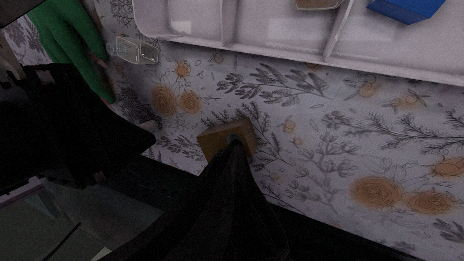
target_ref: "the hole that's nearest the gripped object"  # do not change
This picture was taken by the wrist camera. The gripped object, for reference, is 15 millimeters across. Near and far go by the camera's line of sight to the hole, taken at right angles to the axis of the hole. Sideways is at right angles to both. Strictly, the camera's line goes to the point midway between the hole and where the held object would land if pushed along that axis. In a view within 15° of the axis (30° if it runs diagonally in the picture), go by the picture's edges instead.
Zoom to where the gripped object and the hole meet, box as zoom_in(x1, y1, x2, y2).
zoom_in(200, 90, 300, 190)
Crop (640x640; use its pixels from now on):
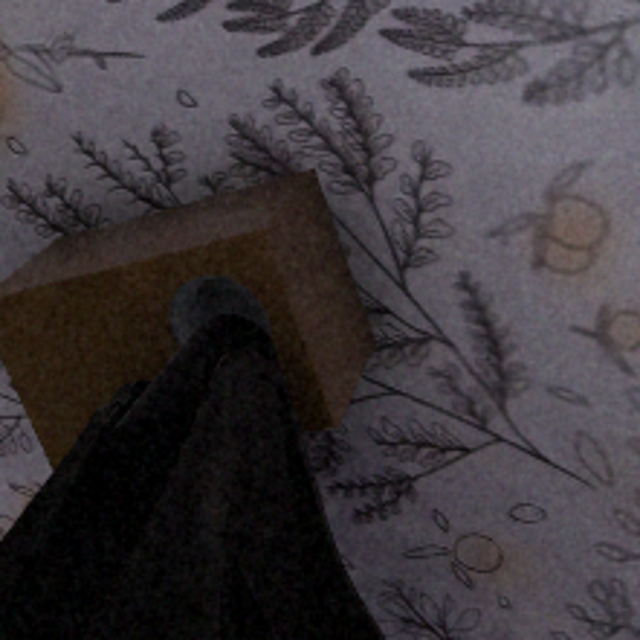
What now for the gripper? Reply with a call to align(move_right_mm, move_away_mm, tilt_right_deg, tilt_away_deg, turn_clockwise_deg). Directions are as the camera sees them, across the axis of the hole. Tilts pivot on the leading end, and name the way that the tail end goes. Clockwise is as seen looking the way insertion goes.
align(-4.9, -2.9, 0, 6, 0)
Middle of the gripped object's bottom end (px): (232, 358)
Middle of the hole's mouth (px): (218, 325)
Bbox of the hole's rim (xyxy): [172, 279, 266, 369]
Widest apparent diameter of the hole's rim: 100 px
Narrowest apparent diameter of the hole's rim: 83 px
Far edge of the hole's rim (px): (195, 358)
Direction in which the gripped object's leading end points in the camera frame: [0.30, -0.31, 0.90]
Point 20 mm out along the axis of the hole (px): (170, 387)
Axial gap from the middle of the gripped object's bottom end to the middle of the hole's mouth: 0.9 mm
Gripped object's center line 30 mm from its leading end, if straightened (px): (158, 465)
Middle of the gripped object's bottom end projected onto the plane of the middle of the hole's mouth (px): (234, 355)
